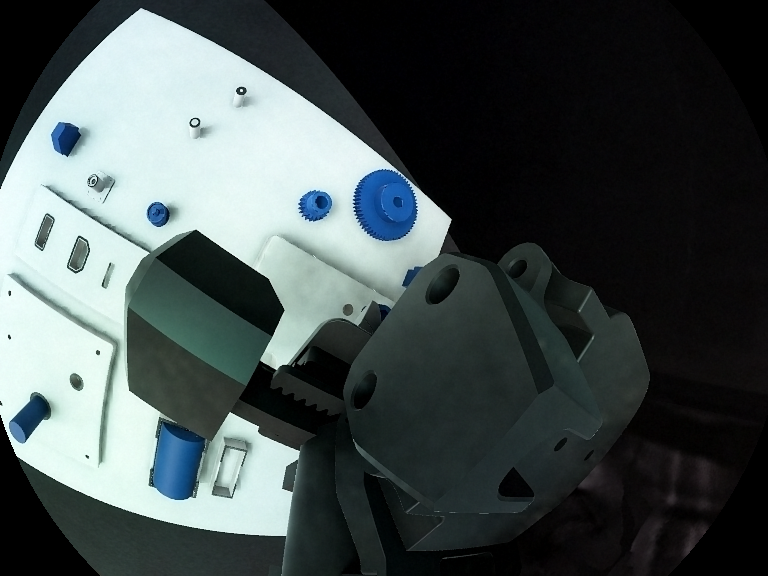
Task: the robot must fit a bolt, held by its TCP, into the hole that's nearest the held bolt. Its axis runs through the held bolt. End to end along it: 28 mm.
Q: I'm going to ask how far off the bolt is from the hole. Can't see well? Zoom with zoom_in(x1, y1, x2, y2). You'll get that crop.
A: zoom_in(300, 230, 400, 330)
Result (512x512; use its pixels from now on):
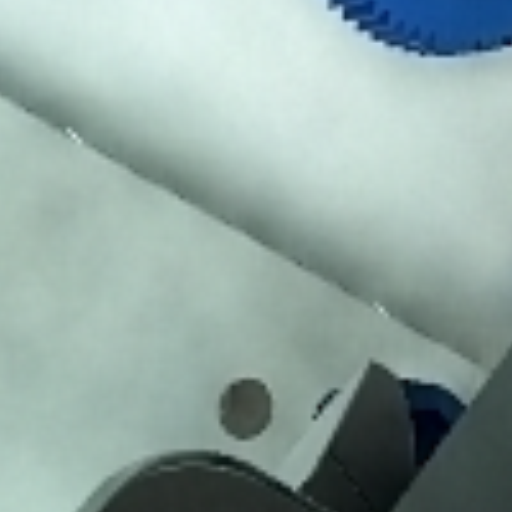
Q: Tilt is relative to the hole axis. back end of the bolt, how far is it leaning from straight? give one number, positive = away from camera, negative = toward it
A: -13°
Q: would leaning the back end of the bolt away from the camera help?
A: yes
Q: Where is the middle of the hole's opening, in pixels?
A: (246, 409)
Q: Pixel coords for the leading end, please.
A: (341, 419)
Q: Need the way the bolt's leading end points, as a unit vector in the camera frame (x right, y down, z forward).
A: [-0.39, 0.00, 0.92]
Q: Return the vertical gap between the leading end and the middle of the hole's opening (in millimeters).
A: 25.4
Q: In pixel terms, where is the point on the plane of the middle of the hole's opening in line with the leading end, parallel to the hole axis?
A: (250, 393)
